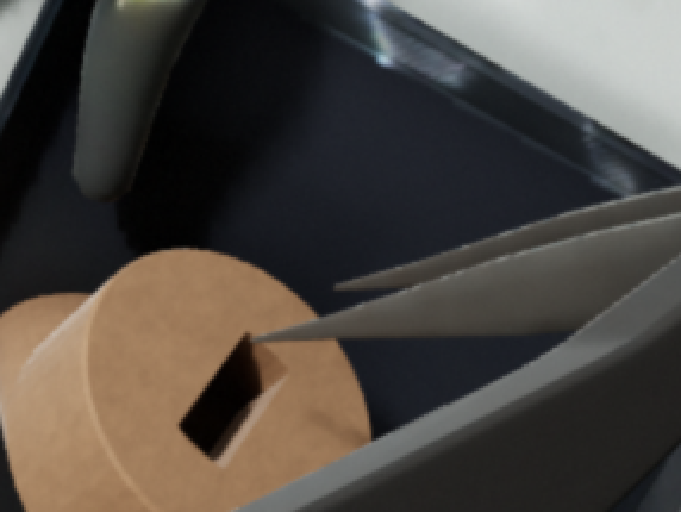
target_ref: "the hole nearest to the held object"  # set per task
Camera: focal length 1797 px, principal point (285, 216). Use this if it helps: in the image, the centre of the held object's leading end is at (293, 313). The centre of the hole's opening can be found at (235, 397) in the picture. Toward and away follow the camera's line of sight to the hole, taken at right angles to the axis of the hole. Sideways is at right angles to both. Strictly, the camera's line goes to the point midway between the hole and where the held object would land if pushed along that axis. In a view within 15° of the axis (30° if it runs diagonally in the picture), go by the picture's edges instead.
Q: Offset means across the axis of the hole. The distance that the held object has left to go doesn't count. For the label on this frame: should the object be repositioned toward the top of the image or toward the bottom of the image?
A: Bottom

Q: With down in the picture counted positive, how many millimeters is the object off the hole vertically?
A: -3.5 mm
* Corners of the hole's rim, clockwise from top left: (247, 329), (291, 370), (222, 471), (176, 427)

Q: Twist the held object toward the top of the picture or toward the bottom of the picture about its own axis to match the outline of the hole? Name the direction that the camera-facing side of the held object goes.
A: Down
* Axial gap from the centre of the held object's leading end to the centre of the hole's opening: 11.6 mm

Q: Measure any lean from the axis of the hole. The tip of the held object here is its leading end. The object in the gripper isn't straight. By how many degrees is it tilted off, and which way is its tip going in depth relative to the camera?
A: 15°, tip away from the camera

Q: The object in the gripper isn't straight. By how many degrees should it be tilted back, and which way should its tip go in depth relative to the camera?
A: 15°, tip toward the camera
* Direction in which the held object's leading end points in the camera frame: [-0.57, 0.14, 0.81]
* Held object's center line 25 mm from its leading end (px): (432, 290)

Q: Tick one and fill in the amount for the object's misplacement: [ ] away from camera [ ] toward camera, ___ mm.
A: Away from camera, 4.3 mm

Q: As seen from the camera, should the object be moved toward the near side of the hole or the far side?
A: near

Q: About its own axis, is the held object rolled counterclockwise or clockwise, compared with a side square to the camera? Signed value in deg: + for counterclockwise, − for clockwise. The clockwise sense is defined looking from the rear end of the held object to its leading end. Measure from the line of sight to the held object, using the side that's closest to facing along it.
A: 19

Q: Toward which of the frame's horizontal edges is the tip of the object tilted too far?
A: Toward the top edge
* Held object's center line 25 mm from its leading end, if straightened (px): (428, 205)
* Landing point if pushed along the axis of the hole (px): (238, 358)
